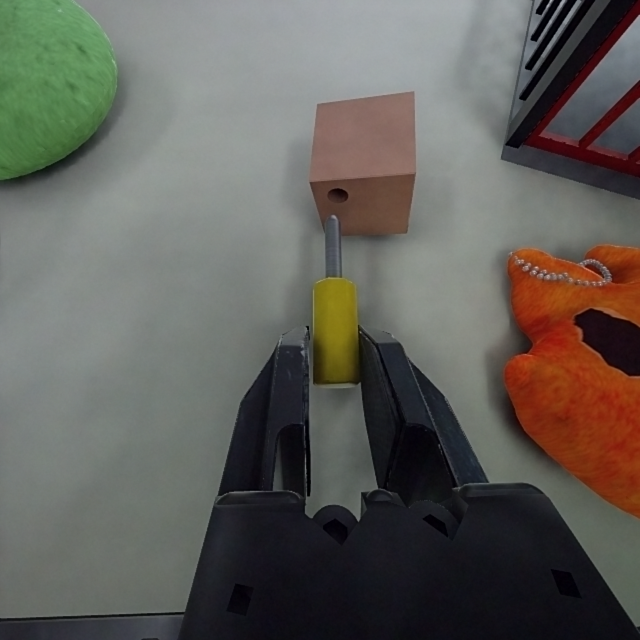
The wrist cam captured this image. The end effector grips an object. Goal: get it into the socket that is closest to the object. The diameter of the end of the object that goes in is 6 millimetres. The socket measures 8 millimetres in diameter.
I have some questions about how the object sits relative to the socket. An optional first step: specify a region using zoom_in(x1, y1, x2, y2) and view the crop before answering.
zoom_in(280, 190, 410, 320)
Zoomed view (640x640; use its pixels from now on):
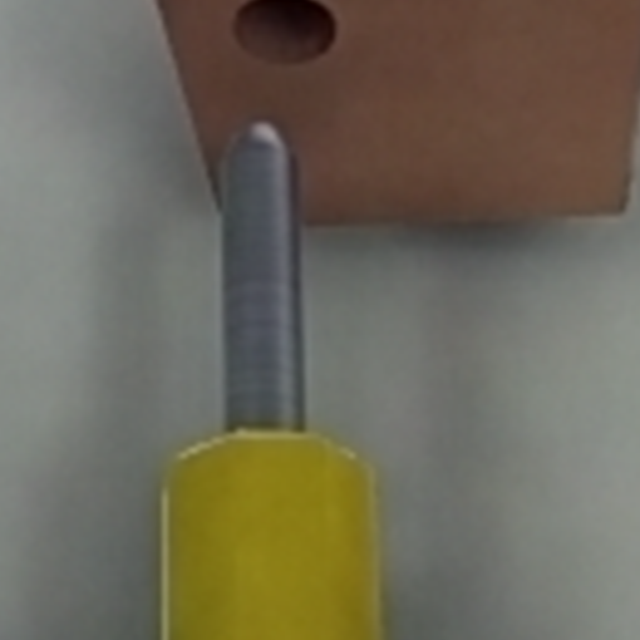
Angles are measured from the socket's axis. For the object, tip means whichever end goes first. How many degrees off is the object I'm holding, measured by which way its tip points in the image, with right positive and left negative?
-5°
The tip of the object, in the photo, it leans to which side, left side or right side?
left
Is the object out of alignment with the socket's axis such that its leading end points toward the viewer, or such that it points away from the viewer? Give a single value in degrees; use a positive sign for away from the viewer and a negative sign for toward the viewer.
2
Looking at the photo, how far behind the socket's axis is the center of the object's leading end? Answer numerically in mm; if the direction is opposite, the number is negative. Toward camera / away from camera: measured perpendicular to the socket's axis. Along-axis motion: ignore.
3
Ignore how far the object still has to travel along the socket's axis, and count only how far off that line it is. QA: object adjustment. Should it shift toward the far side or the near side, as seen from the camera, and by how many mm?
Near side, 3 mm
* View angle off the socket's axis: 50°
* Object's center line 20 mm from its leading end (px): (263, 370)
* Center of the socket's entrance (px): (284, 29)
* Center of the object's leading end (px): (258, 137)
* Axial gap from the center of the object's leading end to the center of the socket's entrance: 7 mm
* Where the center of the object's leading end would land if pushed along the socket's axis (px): (265, 55)
